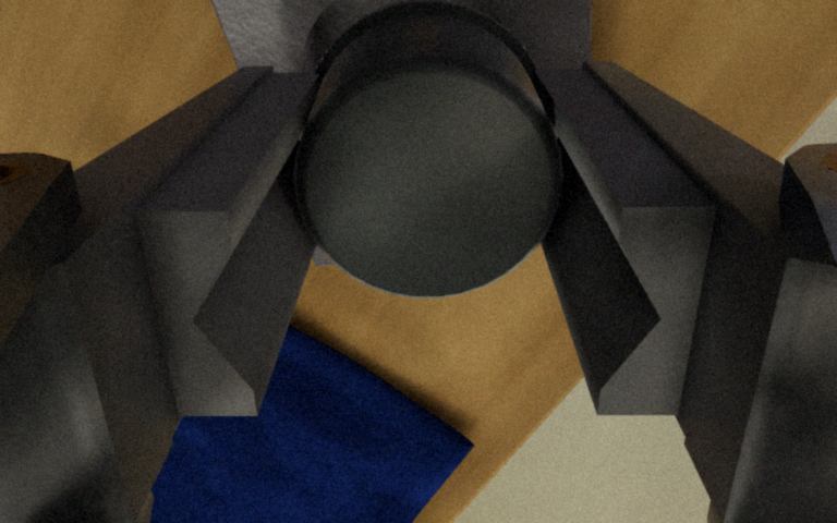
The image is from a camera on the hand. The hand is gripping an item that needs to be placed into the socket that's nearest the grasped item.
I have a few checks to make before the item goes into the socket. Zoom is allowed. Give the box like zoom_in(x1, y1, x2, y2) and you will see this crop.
zoom_in(150, 0, 650, 500)
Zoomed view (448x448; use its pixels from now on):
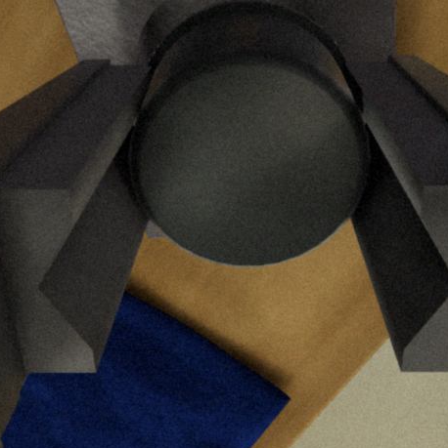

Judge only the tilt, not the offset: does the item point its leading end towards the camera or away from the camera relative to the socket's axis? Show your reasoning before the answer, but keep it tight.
If it were straight, the item would be seen about 30° from end-on
It's seen about 20° from end-on
Its tail end leans 30 - 20 = 10° towards the camera, so its leading end points away from the camera
Answer: Away

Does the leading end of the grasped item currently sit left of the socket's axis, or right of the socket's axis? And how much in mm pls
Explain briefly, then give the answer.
Leading end at [247, 110], socket at [232, 77]
Gap along the axis ≈ 15.8 mm
Pushed straight in, it lands at [250, 69]
Its miss has a component of 17.3 px right
Scale that way ≈ 5.05 px/mm
Offset = 17.3 / 5.05 = 3.4 mm
Answer: Right, 3.4 mm

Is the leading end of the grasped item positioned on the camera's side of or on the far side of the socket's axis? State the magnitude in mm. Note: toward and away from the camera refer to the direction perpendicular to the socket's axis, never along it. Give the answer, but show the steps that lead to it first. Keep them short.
Leading end at [247, 110], socket at [232, 77]
Gap along the axis ≈ 15.8 mm
Pushed straight in, it lands at [250, 69]
Its miss has a component of 10.0 px towards the camera
Scale that way ≈ 4.64 px/mm
Offset = 10.0 / 4.64 = 2.2 mm
Answer: Camera's side, 2.2 mm

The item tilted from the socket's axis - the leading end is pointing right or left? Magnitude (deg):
Left, 2 deg

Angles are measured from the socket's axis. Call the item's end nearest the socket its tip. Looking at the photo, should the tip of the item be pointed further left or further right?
It should be pointed further right.
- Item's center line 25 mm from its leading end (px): [249, 171]
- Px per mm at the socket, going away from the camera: 4.6
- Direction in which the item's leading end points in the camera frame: [0.00, -0.52, 0.85]
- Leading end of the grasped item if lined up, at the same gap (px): [227, 119]
